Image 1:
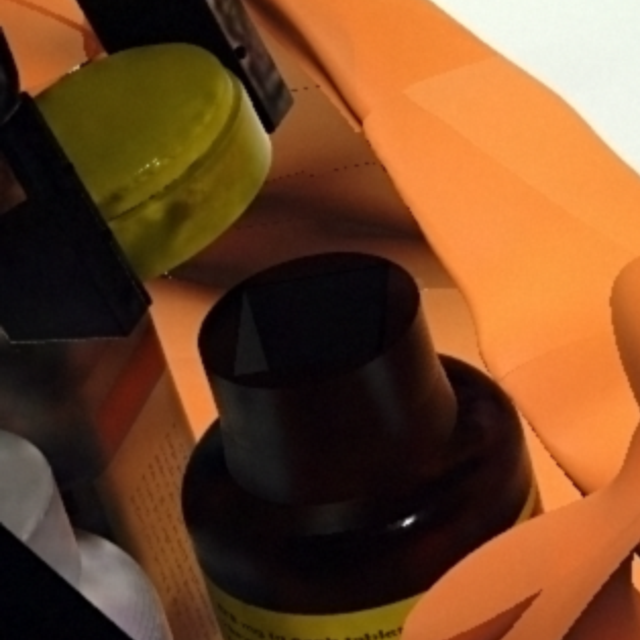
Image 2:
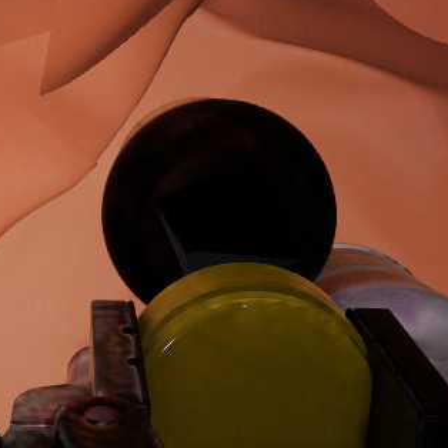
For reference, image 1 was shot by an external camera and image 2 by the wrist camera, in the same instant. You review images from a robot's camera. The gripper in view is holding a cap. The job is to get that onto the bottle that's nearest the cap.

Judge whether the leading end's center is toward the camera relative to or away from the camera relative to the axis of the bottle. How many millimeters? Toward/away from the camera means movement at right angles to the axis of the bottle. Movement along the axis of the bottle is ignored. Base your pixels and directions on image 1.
away, 12.3 mm
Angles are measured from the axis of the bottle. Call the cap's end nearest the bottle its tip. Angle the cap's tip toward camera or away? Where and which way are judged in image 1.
away
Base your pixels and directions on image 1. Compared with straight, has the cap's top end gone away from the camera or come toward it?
Away
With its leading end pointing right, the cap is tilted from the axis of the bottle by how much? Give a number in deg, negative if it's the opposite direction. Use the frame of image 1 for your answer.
12
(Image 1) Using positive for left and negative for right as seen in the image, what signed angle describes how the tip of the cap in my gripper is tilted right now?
-12°
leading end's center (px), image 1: (141, 206)
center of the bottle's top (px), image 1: (308, 319)
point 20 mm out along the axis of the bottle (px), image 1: (273, 201)
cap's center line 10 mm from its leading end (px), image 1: (107, 151)
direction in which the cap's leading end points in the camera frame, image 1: [0.40, 0.76, 0.52]
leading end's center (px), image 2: (238, 372)
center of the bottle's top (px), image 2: (227, 232)
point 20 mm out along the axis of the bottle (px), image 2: (237, 249)
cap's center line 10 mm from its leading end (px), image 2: (249, 402)
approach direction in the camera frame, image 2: [0.10, -0.05, 0.99]
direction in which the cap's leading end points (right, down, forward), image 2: [0.02, -0.25, 0.97]
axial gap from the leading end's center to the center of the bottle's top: 17.6 mm
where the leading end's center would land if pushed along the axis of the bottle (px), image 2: (230, 346)
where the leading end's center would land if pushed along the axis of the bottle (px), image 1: (173, 308)
